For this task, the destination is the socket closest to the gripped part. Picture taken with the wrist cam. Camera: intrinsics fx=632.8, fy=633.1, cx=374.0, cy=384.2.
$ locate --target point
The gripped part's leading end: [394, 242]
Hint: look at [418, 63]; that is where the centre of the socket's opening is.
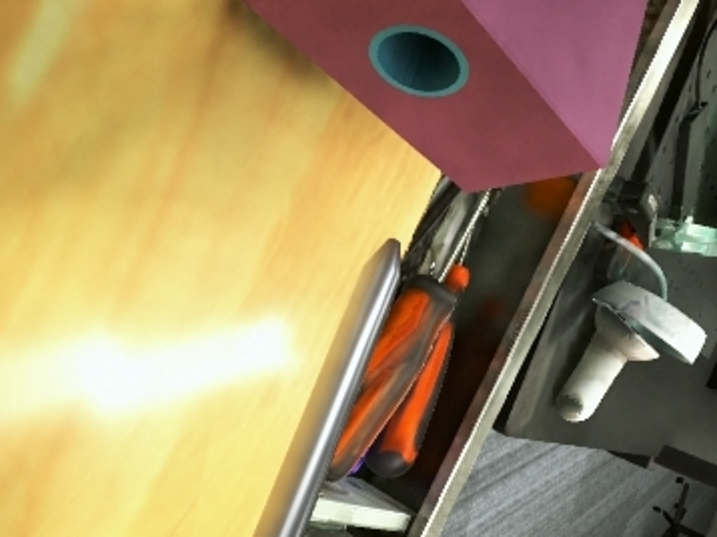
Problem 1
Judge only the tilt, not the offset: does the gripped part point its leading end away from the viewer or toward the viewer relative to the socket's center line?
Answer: Away

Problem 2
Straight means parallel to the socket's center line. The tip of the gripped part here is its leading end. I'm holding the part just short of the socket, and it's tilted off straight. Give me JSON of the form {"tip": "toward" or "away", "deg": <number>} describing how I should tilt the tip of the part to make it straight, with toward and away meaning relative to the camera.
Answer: {"tip": "toward", "deg": 11}

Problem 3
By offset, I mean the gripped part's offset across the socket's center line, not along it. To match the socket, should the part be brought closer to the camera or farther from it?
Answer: Closer

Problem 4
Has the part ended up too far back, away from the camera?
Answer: Yes

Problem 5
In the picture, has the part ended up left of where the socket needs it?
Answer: No

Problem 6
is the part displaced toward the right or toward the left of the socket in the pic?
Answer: toward the right

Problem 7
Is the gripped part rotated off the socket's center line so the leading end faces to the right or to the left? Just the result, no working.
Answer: Right

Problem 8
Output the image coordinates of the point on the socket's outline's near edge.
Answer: [426, 34]

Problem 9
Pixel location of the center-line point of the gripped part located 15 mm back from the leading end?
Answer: [345, 361]

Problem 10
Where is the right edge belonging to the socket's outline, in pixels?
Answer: [459, 77]

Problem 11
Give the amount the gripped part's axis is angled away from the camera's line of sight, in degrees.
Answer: 58°

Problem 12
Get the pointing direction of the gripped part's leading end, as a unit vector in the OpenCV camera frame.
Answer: [0.34, -0.88, 0.33]

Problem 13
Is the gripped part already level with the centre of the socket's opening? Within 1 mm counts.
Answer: No

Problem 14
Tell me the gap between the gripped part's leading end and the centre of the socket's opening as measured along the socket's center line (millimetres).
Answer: 20.6 mm

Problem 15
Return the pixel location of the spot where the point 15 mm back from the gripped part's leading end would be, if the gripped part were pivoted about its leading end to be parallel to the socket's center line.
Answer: [355, 371]

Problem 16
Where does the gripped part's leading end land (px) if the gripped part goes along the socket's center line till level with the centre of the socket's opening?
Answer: [443, 76]
